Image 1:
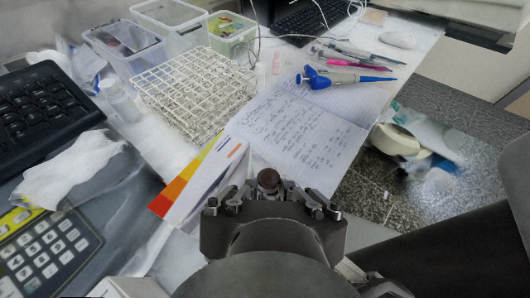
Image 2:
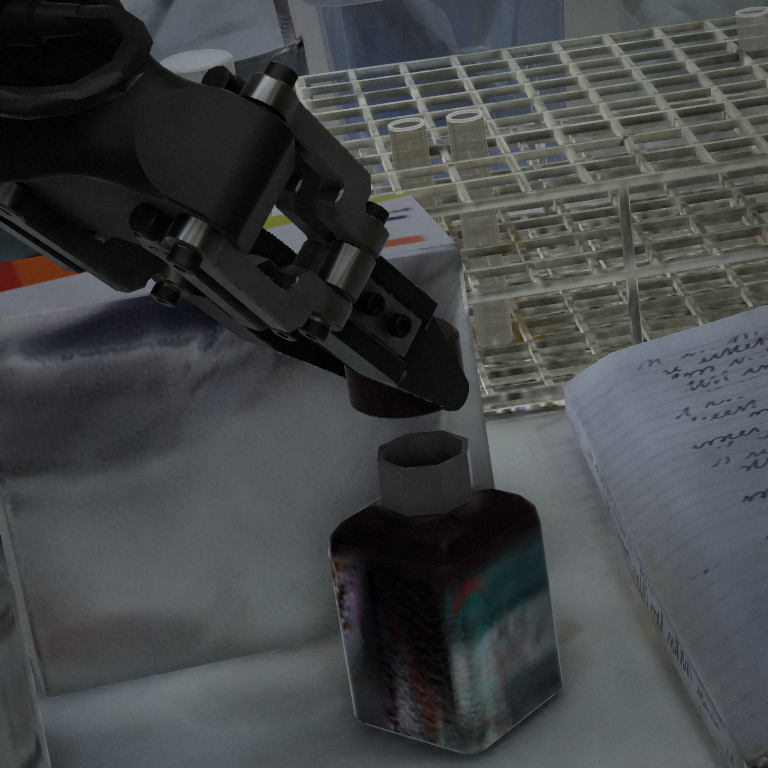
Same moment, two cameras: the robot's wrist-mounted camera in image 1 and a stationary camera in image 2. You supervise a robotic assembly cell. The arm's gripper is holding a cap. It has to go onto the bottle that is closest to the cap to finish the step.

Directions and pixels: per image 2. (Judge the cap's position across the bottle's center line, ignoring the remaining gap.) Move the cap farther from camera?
No
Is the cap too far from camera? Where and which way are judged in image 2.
Yes
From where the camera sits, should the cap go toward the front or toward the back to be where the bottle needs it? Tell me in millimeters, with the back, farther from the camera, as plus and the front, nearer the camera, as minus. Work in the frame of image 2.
-4.8 mm
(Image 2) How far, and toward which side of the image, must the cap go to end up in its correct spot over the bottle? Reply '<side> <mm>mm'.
right 1.8mm
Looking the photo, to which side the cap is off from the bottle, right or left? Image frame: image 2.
Left
